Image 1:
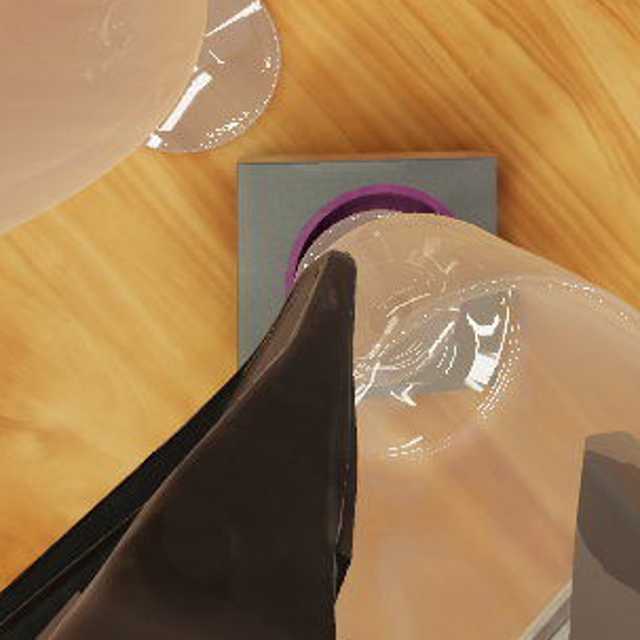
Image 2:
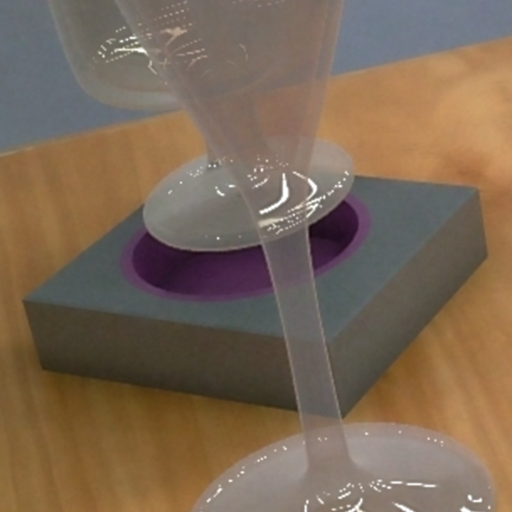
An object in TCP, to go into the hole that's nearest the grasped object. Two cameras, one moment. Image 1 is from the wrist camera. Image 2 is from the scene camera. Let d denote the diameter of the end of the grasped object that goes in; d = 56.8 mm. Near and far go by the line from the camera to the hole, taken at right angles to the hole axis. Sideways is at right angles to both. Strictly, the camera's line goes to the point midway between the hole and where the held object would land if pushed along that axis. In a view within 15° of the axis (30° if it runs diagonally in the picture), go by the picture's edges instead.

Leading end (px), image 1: [377, 295]
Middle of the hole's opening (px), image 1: [382, 279]
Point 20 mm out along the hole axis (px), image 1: [392, 298]
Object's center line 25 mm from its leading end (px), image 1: [393, 318]
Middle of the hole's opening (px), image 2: [245, 238]
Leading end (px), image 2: [251, 198]
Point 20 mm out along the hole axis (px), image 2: [231, 171]
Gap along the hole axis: 12 mm
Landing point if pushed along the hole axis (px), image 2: [259, 237]
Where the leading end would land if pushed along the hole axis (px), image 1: [372, 284]

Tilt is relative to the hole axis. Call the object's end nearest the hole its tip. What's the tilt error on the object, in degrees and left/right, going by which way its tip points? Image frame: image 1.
4° left

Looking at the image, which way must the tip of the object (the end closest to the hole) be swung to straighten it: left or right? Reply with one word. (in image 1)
right

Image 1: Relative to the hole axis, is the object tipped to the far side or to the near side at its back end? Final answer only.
Near side

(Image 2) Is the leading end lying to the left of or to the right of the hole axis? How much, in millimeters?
4 mm right

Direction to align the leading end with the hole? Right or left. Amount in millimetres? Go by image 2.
4 mm left
